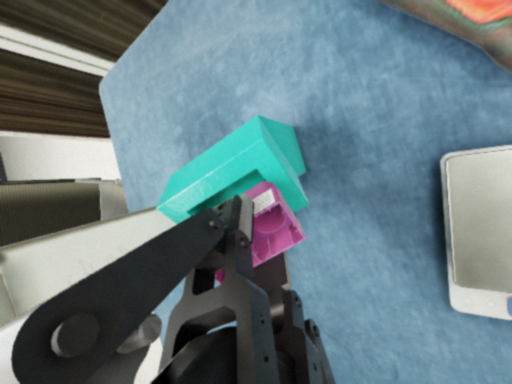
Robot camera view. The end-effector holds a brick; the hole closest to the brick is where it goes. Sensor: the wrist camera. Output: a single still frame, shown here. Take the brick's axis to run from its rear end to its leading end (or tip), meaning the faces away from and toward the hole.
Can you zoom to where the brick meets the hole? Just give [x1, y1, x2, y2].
[140, 100, 370, 330]
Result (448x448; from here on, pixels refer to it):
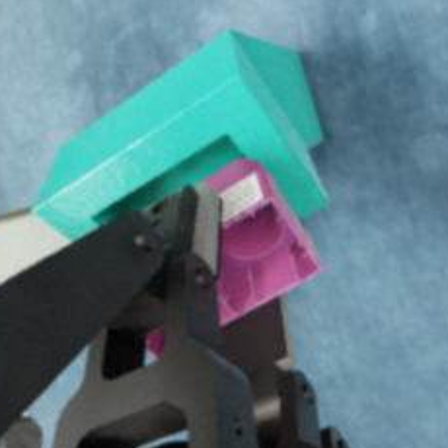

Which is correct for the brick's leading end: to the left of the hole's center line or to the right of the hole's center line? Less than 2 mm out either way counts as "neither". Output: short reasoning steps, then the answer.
Leading end at [205, 218], hole at [181, 205]
Gap along the axis ≈ 6.2 mm
Pushed straight in, it lands at [204, 207]
Its miss has a component of 22.9 px to the right
Scale that way ≈ 2.59 px/mm
Offset = 22.9 / 2.59 = 8.8 mm
Answer: Right

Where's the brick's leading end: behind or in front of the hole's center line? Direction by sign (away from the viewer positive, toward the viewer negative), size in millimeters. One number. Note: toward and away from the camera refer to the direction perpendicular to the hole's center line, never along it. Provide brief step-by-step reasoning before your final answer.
Leading end at [205, 218], hole at [181, 205]
Gap along the axis ≈ 6.2 mm
Pushed straight in, it lands at [204, 207]
Its miss has a component of 2.8 px away from the viewer
Scale that way ≈ 1.98 px/mm
Offset = 2.8 / 1.98 = 1.4 mm
Answer: +1.4

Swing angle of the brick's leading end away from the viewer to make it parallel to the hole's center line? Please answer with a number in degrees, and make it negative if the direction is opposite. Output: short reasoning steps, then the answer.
If it were straight, the brick would be seen about 42° from end-on
It's seen about 32° from end-on
Its rear end leans 42 - 32 = 10° toward the viewer, so its leading end points away from the viewer
Answer: -10

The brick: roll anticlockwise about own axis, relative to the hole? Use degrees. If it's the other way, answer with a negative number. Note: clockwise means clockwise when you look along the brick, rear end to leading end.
-2
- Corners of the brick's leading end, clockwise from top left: [119, 232], [252, 149], [290, 205], [164, 279]
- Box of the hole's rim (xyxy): [89, 132, 274, 263]
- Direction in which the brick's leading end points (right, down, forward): [-0.08, -0.45, 0.89]
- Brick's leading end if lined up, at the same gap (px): [181, 216]
